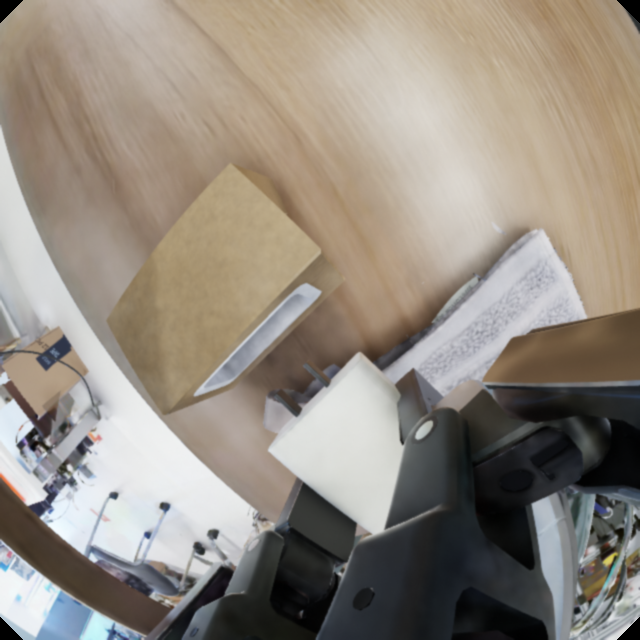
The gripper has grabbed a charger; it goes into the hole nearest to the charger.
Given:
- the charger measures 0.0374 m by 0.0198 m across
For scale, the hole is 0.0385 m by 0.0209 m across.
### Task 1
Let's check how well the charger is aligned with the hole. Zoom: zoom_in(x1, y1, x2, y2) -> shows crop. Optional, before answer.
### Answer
zoom_in(100, 270, 440, 610)
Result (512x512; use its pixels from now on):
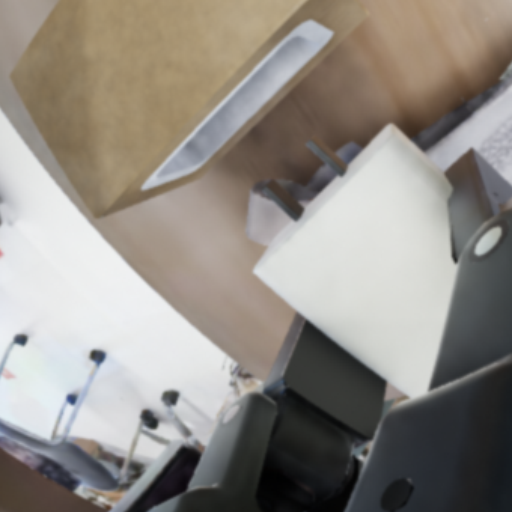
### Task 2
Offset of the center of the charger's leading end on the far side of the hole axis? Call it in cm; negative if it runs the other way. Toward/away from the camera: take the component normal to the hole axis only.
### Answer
0.17
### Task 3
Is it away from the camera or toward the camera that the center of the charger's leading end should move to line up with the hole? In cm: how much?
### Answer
toward, 0.17 cm
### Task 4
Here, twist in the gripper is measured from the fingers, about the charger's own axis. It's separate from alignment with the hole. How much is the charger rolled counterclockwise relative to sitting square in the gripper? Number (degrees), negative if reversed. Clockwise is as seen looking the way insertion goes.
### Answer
-8.7
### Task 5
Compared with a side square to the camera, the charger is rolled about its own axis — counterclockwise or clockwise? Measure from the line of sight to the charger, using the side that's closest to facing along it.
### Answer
counterclockwise
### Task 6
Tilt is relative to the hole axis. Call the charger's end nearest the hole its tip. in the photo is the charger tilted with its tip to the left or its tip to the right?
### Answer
left
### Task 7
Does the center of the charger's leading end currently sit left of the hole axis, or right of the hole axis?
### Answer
right
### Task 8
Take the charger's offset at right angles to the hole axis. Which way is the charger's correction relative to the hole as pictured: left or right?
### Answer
Left
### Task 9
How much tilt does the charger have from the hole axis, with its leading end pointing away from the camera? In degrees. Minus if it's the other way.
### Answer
-3.7
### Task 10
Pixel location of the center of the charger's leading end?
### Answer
(288, 162)
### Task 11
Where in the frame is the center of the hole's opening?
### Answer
(239, 109)
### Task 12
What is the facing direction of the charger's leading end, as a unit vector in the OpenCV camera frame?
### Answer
[-0.72, -0.69, 0.07]
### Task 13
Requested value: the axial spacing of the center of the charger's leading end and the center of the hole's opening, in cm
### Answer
1.37 cm
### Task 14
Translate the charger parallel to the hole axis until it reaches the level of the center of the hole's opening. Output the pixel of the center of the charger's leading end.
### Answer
(242, 109)
